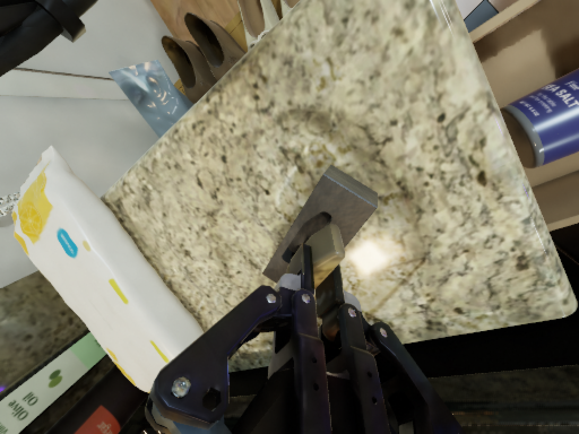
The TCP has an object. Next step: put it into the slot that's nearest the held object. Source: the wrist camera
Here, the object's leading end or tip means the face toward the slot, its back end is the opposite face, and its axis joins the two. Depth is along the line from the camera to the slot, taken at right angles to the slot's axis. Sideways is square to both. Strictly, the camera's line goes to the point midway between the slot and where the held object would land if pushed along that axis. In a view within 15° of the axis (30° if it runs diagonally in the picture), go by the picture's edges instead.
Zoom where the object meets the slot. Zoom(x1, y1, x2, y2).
zoom(250, 180, 390, 320)
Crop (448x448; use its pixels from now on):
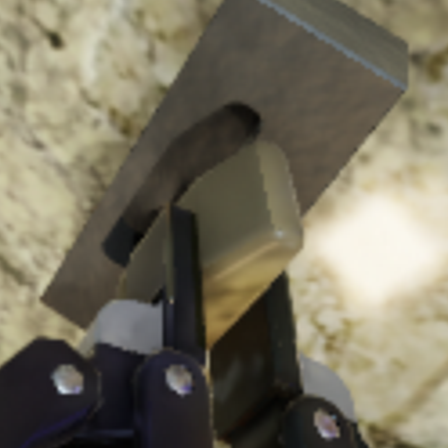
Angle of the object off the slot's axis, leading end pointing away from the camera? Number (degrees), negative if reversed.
-8
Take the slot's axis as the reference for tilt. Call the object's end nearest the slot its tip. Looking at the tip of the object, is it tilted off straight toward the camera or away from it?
Toward
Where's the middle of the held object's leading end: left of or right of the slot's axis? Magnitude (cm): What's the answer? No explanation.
right, 0.67 cm
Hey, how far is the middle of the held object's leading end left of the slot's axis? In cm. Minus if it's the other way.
-0.67
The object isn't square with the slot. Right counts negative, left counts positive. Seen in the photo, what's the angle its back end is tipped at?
-20°
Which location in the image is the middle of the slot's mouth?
(176, 190)
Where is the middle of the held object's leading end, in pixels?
(195, 218)
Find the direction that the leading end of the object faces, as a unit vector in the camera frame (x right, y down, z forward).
[0.02, -0.61, 0.79]
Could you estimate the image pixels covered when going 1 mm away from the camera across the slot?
3.6
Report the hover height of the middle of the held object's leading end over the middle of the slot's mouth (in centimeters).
1.11 cm
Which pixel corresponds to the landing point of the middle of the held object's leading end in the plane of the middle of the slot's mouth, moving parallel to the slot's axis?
(206, 195)
